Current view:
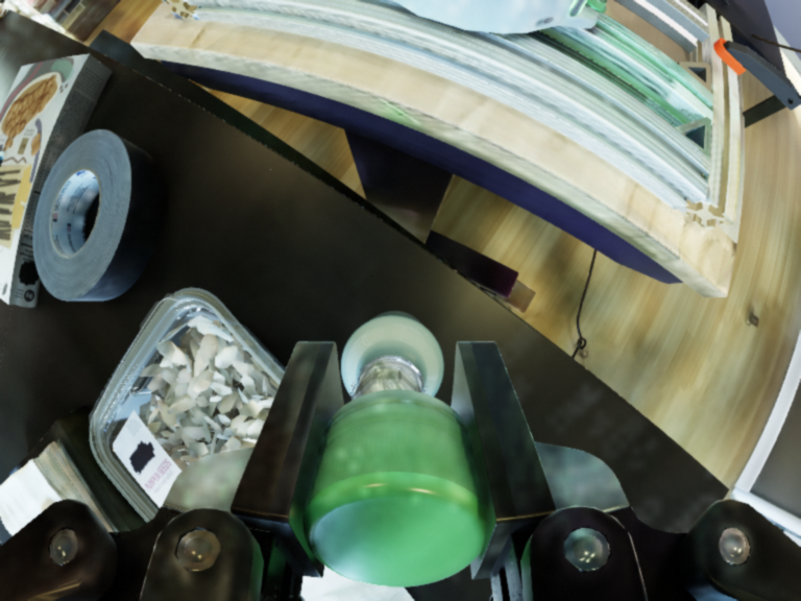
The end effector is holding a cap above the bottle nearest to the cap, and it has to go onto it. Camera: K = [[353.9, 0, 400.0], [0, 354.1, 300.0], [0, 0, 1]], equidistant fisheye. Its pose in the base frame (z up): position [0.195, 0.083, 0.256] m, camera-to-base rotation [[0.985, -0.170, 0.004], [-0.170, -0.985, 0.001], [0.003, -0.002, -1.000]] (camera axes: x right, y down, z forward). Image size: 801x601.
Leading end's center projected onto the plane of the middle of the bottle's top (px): [397, 396]
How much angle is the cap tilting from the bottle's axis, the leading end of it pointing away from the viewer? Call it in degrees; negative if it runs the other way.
-15
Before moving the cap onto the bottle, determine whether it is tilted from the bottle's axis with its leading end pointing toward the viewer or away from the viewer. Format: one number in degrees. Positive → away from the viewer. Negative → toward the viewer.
-15
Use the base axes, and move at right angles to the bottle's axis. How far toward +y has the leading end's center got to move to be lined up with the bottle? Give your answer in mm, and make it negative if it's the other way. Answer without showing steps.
-4.2
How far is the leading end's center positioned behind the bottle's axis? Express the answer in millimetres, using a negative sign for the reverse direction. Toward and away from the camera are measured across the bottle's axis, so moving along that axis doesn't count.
-4.9
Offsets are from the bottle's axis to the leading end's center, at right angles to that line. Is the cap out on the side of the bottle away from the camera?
No
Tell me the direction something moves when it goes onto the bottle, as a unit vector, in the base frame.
[0.00, 0.00, -1.00]
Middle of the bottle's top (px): [387, 413]
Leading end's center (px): [396, 452]
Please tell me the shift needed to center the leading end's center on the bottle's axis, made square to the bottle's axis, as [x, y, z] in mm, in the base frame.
[-3.5, -4.2, 0.0]
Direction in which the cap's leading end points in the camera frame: [0.00, -0.25, 0.97]
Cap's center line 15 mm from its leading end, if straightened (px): [395, 496]
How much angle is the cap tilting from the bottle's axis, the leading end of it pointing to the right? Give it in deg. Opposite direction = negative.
-1
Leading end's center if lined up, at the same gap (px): [380, 475]
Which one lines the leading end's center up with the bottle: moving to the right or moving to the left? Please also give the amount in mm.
2.4 mm left
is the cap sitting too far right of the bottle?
yes
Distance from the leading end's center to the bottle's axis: 5.5 mm
